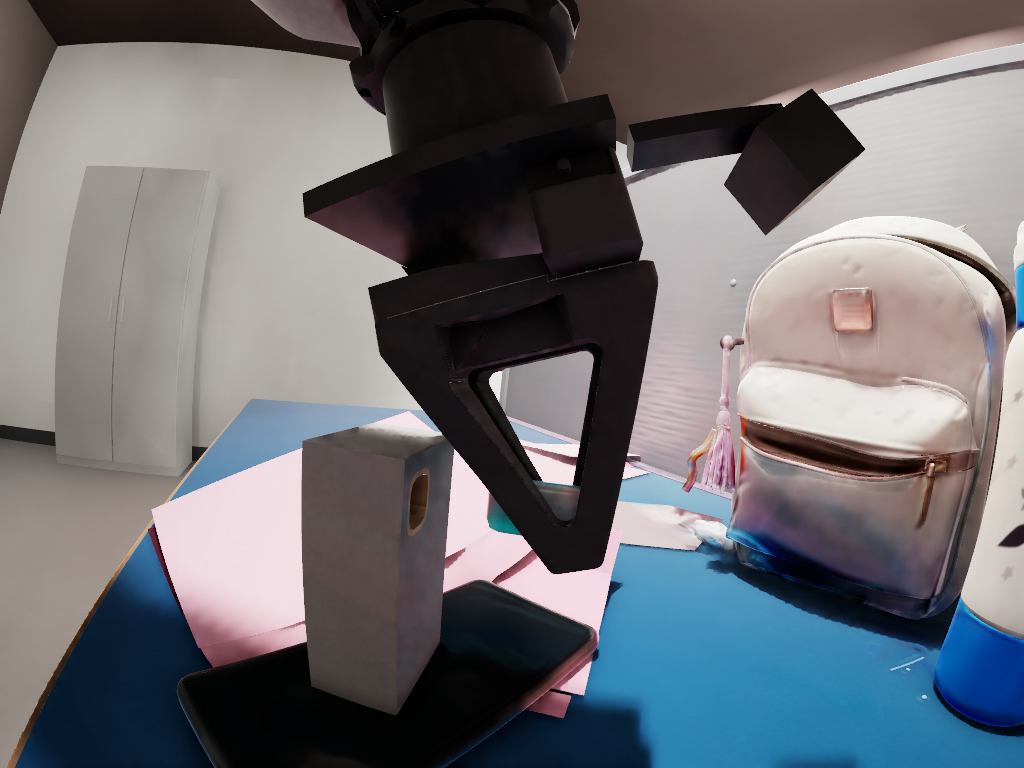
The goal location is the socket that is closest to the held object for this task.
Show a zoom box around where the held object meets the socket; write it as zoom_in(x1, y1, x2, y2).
zoom_in(350, 350, 640, 640)
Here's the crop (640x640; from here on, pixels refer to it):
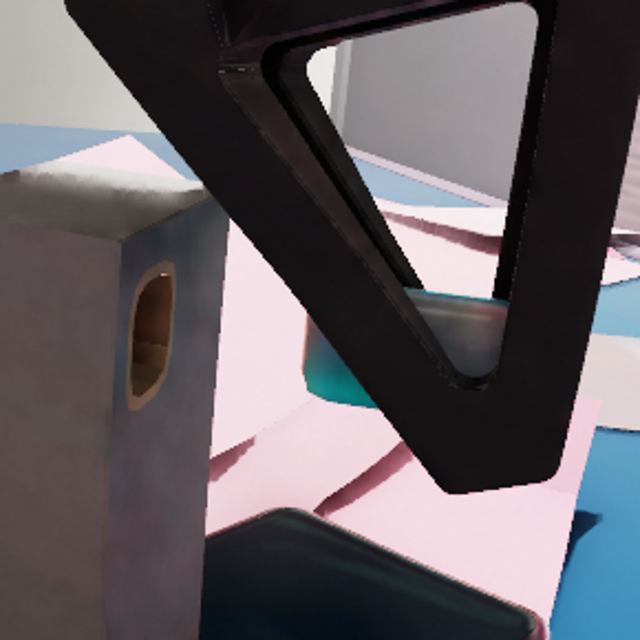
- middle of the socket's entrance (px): (152, 334)
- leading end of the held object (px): (309, 335)
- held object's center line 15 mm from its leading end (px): (422, 352)
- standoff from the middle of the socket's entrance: 22 mm
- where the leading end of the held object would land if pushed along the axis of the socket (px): (153, 309)
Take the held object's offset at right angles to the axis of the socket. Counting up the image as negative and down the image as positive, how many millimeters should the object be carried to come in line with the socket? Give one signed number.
+3 mm
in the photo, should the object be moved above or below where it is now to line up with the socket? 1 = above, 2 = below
2
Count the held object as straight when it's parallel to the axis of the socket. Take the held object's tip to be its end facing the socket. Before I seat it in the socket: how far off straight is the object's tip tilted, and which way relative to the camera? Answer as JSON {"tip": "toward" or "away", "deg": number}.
{"tip": "away", "deg": 3}
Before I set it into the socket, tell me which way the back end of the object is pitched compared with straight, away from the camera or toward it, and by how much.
Toward the camera by 3°
